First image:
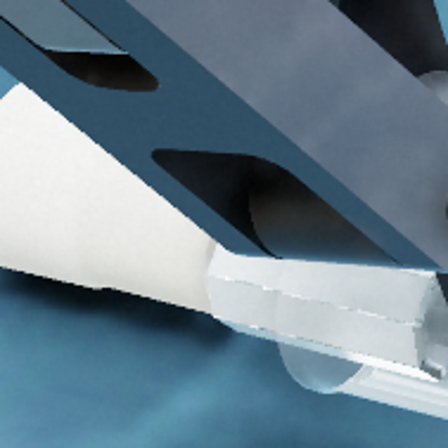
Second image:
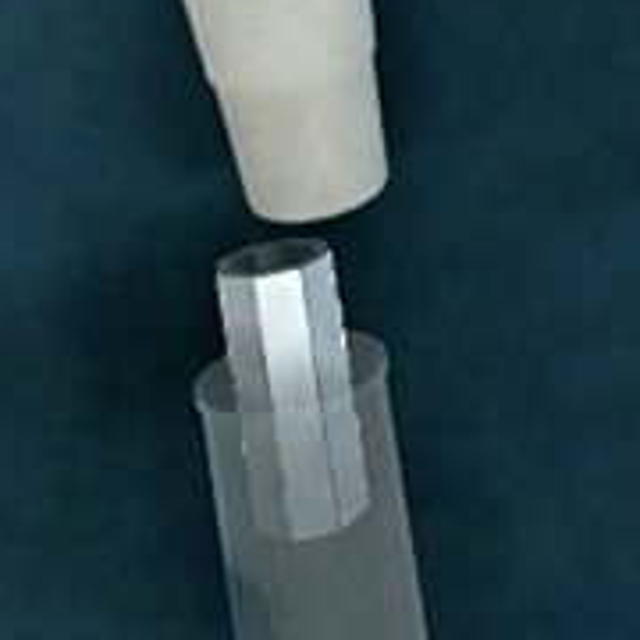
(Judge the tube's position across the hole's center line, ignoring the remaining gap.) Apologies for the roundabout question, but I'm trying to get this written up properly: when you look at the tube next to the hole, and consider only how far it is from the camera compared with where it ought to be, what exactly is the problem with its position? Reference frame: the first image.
It's too close to the camera
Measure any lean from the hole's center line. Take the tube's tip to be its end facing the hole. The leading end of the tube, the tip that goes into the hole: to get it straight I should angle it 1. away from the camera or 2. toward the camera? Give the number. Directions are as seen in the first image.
2
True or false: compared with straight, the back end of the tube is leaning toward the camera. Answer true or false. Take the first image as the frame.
true
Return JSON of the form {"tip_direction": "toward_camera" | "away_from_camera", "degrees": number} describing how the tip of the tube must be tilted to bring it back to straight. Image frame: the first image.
{"tip_direction": "toward_camera", "degrees": 7.1}
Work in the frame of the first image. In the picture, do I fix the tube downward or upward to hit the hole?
Fix it upward in the picture.
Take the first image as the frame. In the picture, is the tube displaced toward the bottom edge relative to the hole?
Yes
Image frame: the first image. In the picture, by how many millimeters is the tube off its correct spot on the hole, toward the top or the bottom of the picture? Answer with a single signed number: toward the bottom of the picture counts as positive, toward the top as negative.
+2 mm
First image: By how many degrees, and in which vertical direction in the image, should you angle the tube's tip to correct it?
4.2° up
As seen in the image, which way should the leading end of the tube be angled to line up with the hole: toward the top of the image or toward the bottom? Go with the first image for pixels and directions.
top
